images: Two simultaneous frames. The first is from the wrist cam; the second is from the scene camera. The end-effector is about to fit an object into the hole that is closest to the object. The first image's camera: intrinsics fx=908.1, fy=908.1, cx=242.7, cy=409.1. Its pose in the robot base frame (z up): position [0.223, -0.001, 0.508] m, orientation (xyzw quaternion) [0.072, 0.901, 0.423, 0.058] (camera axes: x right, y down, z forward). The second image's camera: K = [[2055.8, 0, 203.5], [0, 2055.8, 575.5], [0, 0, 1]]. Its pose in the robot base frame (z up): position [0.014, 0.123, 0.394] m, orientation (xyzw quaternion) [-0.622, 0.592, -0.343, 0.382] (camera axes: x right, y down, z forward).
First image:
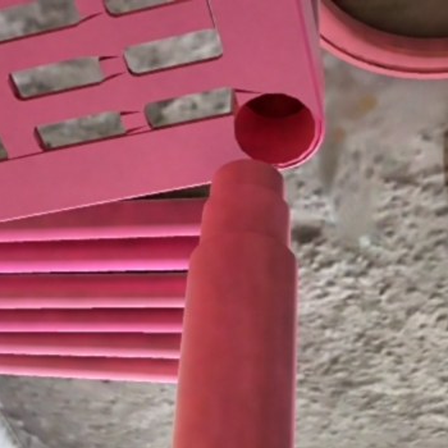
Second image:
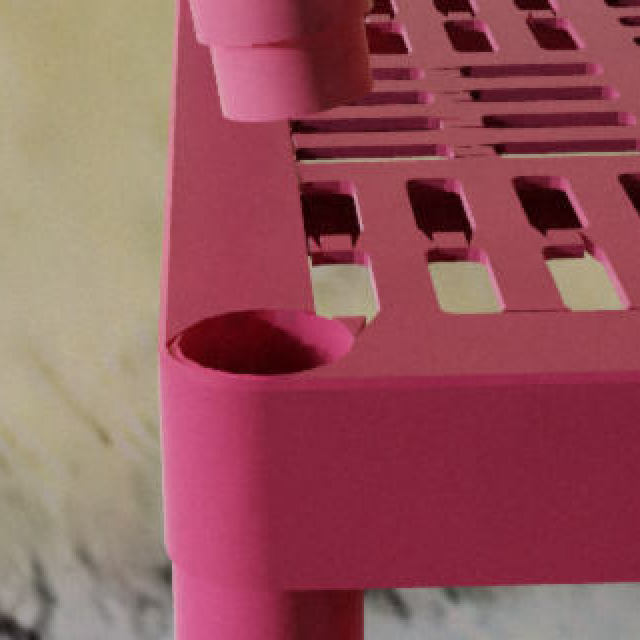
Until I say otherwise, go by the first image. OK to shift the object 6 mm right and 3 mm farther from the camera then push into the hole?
No. Swing the object's rear end 10° closer to the camera, pivoting on its leading end. Then make that move, and slide it straight in.
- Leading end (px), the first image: [248, 186]
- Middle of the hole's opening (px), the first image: [274, 129]
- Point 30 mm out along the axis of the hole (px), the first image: [272, 201]
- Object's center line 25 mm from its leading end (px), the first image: [243, 269]
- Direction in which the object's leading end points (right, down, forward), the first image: [0.05, -0.87, 0.49]
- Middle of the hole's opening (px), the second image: [265, 342]
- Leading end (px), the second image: [298, 98]
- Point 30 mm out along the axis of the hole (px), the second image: [262, 98]
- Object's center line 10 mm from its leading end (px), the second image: [283, 13]
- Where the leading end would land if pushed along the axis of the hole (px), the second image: [299, 326]
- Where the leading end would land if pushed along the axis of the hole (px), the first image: [252, 118]
